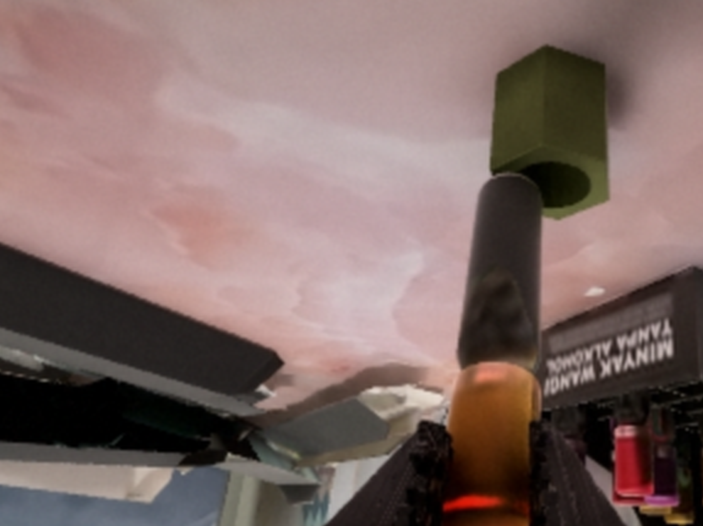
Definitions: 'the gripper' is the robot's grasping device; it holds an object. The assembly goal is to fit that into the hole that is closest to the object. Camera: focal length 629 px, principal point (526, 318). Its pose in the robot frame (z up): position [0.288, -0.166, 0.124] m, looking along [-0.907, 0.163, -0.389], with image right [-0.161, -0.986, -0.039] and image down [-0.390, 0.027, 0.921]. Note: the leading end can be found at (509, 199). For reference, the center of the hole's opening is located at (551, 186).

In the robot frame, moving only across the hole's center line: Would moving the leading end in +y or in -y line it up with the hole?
-y

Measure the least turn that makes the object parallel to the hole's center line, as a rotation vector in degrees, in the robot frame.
[-4, -20, 0]

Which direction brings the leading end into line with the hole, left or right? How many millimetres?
10.2 mm right

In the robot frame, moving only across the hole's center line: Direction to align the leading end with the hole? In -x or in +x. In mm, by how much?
2.5 mm -x

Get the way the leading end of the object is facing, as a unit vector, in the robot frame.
[-0.34, 0.06, -0.94]

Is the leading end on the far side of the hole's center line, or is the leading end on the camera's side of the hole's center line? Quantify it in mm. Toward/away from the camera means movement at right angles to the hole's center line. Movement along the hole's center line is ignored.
0.7 mm to the camera's side

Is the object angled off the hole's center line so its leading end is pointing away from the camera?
yes

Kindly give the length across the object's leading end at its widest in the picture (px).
64

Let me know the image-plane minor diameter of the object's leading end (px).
52

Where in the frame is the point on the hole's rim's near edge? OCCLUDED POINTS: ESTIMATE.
(553, 161)

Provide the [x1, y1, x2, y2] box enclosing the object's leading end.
[477, 171, 541, 224]

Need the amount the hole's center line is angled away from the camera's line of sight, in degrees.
55

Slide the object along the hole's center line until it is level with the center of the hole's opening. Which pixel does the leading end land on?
(510, 183)
